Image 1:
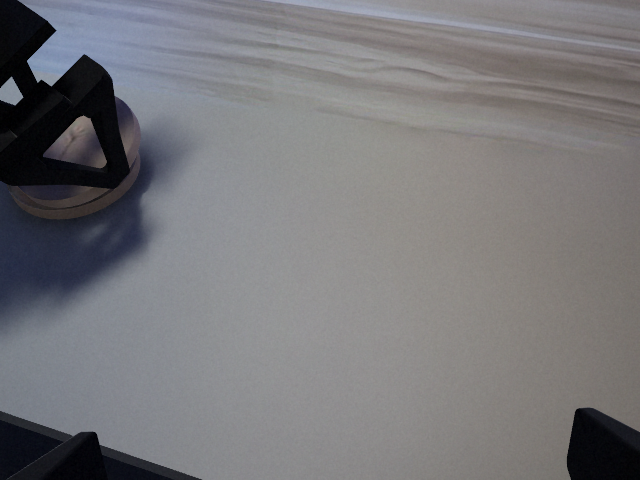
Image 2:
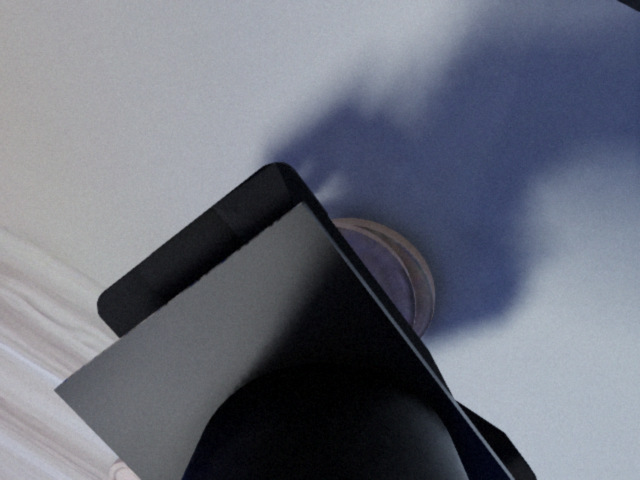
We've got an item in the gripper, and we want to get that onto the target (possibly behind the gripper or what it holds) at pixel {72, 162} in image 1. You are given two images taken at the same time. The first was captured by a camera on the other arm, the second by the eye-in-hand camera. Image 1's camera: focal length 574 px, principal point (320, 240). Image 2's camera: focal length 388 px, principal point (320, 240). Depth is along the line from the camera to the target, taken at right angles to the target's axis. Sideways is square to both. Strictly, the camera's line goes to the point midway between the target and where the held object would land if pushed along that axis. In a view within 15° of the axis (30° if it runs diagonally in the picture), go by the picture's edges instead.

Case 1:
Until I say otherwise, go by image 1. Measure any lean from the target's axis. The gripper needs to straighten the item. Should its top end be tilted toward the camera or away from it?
away

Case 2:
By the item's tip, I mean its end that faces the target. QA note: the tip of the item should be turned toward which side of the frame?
Left

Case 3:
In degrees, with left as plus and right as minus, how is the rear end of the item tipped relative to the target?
+14°

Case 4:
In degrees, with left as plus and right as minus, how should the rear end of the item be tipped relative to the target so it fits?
-14°

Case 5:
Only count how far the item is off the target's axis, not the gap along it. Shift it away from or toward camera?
Away

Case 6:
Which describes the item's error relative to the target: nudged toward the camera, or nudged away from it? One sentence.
It's nudged toward the camera.

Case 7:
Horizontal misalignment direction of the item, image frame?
right
